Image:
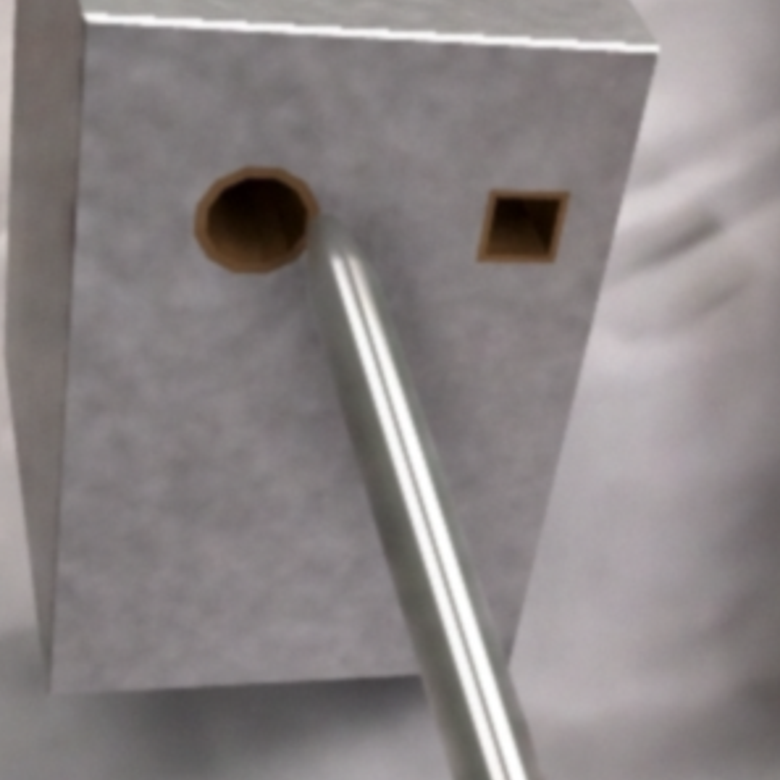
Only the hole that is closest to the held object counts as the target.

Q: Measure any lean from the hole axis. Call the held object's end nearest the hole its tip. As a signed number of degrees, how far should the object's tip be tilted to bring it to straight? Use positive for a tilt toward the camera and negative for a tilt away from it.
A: -10°
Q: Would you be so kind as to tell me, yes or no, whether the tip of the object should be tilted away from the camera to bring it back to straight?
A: Yes
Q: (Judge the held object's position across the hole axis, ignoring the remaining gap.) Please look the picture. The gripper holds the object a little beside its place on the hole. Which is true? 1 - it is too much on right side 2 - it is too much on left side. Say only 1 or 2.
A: 1
